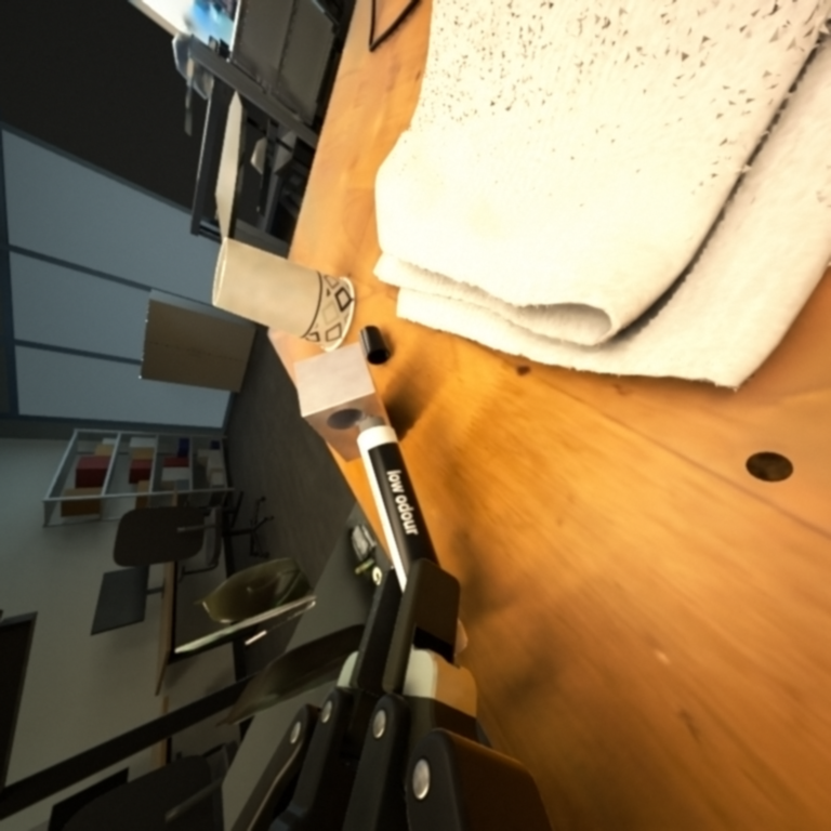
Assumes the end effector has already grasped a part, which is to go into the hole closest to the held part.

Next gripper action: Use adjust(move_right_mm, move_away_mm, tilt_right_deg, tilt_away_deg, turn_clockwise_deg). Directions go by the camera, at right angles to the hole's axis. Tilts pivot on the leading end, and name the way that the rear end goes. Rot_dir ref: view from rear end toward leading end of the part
adjust(-11.8, 2.2, -1, -7, 0)
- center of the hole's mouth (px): [346, 419]
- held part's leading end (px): [369, 415]
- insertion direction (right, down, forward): [-0.32, -0.81, 0.48]
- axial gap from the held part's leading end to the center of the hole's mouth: 2.6 mm
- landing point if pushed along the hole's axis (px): [368, 411]
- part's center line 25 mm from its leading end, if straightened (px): [382, 458]
